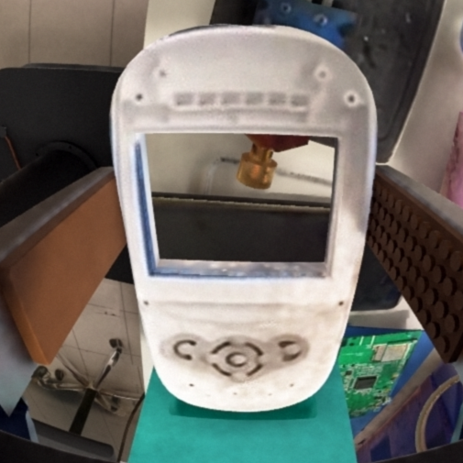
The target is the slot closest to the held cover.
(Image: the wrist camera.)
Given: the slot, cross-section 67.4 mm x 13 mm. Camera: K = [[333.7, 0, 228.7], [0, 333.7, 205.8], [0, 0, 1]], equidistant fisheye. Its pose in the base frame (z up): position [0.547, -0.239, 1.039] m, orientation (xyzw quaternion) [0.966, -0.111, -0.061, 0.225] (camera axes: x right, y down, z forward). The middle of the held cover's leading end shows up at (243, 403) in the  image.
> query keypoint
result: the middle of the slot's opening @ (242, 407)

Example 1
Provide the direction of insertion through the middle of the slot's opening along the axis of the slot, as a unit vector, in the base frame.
[-0.21, -0.98, 0.00]

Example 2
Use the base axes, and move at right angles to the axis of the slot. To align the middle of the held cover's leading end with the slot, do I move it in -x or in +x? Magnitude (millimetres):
0.6 mm -x
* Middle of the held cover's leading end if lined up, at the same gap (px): (242, 389)

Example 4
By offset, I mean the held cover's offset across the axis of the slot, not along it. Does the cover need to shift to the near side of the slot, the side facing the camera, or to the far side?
far

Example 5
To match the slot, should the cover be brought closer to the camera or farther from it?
Farther
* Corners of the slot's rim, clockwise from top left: (172, 392), (315, 394), (318, 418), (167, 415)

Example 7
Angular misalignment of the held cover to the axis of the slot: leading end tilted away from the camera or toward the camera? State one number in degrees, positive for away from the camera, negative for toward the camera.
-7

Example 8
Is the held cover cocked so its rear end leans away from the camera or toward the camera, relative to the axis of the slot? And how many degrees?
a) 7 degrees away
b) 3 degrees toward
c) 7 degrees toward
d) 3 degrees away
a

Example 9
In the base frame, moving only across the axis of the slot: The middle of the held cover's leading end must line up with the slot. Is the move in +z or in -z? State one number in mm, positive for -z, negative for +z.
7.4

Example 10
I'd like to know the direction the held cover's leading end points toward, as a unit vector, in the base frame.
[-0.22, -0.97, 0.12]

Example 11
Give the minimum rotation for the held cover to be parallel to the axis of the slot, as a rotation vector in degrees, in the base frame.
[7, -1, 0]
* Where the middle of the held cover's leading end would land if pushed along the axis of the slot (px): (243, 421)

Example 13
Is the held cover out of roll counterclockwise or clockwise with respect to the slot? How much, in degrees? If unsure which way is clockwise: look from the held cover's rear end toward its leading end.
2 degrees counterclockwise

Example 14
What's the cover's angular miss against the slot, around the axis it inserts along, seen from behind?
2 degrees counterclockwise

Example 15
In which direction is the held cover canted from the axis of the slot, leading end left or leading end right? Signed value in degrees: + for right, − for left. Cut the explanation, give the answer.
-1

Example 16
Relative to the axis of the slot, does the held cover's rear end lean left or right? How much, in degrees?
1 degree right
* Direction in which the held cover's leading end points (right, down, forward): [0.01, 0.94, 0.34]
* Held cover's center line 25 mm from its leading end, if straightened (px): (243, 369)
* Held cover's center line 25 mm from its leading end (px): (244, 363)
